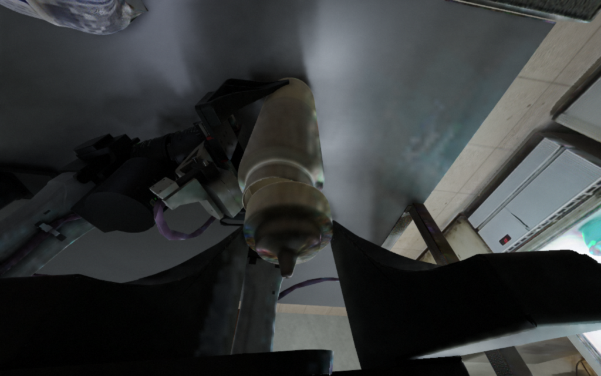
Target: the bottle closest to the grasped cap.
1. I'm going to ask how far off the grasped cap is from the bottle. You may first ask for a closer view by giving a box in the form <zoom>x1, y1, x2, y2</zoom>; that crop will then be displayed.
<zoom>200, 160, 370, 330</zoom>
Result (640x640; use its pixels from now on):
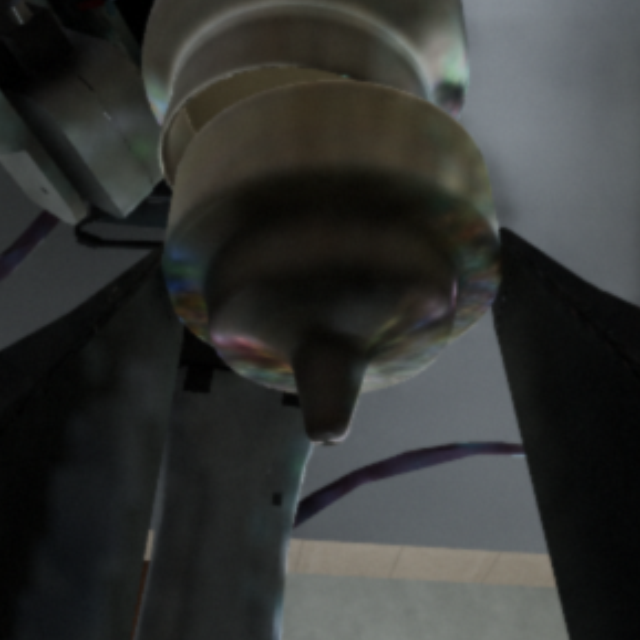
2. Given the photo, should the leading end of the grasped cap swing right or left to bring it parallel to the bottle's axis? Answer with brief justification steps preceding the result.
Leading end at [333, 196]
30 mm back along its center line: [335, 335]
If it were straight, that would be at [324, 334]
The difference has a component of 10.3 px right
At about 6.19 px/mm, that's 10.3 / 6.19 = 1.7 mm
Its back end leans asin(1.7 / 30) = 3° that way, so its leading end points left
=> right
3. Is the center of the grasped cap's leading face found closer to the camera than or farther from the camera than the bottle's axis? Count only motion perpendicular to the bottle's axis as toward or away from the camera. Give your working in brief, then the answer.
Leading end at [333, 196], bottle at [296, 170]
Gap along the axis ≈ 4.7 mm
Pushed straight on, it lands at [334, 179]
Its miss has a component of 5.6 px farther from the camera
Scale that way ≈ 3.59 px/mm
Offset = 5.6 / 3.59 = 1.6 mm
=> farther
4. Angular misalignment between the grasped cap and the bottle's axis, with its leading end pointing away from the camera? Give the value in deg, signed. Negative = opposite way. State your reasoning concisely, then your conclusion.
If it were straight, the grasped cap would be seen about 47° from end-on
It's seen about 48° from end-on
Its back end leans 48 - 47 = 1° farther from the camera, so its leading end points closer to the camera
=> -1
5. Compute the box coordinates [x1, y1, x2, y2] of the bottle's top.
[158, 62, 433, 256]
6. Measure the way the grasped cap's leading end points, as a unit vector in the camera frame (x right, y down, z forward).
[-0.05, -0.66, 0.75]
